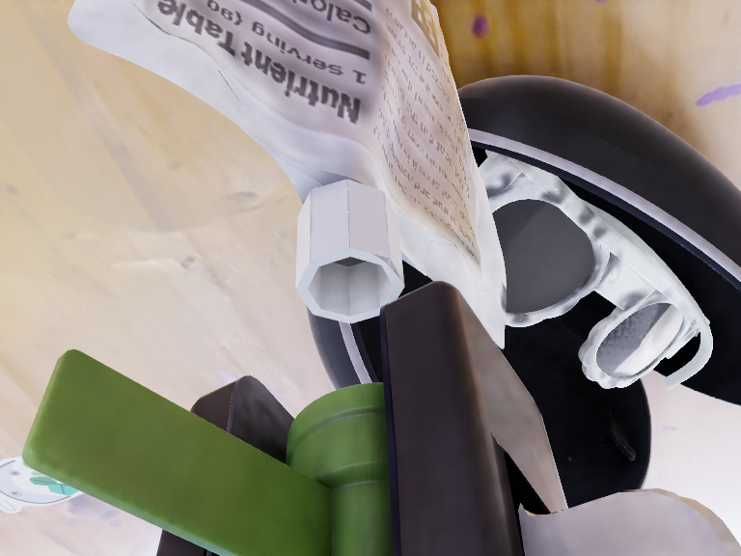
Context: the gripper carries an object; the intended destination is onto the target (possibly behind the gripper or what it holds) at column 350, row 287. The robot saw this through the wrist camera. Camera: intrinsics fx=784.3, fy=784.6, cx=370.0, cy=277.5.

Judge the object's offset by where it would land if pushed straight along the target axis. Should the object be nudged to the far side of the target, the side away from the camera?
No
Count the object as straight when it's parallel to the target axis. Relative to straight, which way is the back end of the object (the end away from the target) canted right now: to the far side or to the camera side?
Camera side
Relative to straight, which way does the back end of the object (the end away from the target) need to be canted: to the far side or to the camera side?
Far side
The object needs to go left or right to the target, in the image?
Left
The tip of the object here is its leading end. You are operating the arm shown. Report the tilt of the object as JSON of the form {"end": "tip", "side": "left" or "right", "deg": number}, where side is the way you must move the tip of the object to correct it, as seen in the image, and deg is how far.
{"end": "tip", "side": "left", "deg": 3.0}
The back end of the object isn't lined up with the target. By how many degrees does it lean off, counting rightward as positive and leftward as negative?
-3.0°
